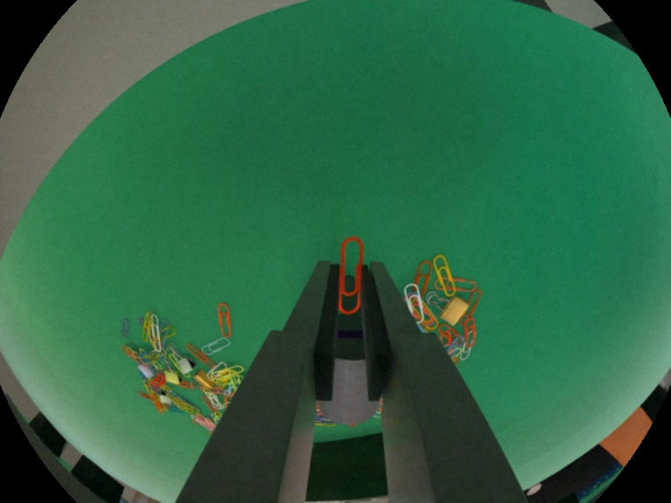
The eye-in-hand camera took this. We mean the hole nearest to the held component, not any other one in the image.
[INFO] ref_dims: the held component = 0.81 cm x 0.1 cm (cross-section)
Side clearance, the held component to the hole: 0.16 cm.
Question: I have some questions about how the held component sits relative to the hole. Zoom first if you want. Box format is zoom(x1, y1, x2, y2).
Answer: zoom(290, 230, 440, 380)
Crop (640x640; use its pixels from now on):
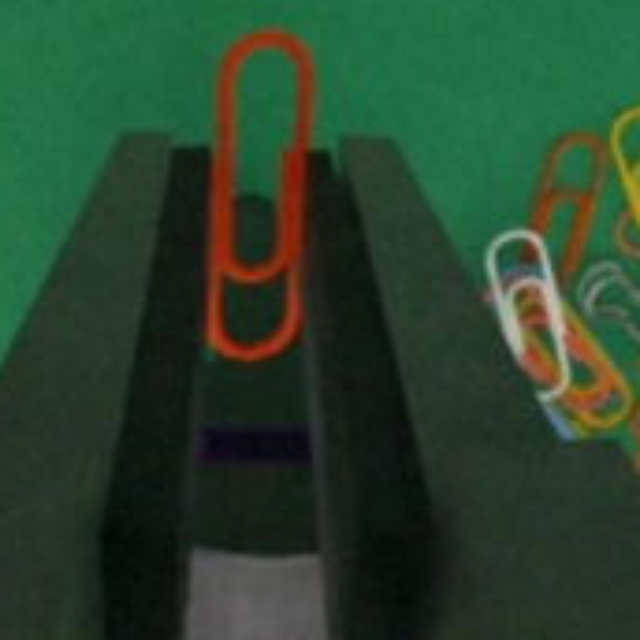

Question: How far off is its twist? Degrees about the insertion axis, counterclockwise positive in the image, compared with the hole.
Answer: +13

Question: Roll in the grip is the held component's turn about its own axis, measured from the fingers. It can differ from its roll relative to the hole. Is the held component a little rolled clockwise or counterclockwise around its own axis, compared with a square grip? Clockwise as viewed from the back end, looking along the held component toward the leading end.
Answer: counterclockwise

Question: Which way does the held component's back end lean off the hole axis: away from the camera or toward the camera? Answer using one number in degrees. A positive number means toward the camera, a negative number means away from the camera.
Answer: 0

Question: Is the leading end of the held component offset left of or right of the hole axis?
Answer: left

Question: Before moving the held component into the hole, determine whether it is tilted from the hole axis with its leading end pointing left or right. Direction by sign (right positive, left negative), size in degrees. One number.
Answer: 0

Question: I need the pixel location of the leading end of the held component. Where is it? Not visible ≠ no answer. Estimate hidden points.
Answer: x=251, y=359

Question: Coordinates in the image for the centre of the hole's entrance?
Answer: x=266, y=445

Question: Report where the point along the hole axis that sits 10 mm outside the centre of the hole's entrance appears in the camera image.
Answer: x=271, y=348

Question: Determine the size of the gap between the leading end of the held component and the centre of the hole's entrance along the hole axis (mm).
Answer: 9 mm

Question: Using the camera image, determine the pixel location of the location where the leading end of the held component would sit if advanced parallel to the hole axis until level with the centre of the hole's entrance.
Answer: x=248, y=443

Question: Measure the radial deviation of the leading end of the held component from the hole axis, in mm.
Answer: 2 mm
